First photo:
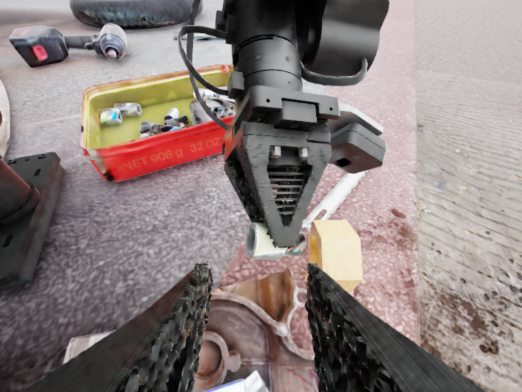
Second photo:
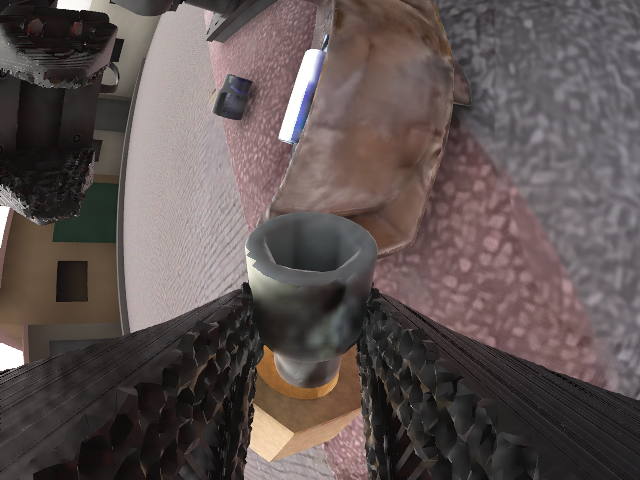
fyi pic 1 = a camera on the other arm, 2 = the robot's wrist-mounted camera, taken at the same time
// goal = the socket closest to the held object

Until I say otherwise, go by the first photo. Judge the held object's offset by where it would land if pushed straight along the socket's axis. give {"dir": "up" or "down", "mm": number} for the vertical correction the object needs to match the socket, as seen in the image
{"dir": "down", "mm": 8.9}

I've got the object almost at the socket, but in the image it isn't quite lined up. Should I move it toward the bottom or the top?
bottom

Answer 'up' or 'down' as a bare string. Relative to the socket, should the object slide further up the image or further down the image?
down

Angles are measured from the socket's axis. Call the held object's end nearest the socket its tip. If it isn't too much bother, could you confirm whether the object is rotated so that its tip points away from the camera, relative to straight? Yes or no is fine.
Yes

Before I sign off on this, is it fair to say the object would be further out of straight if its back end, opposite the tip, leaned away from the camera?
No

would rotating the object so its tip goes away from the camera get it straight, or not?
no

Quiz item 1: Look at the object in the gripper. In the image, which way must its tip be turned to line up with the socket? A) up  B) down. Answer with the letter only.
A
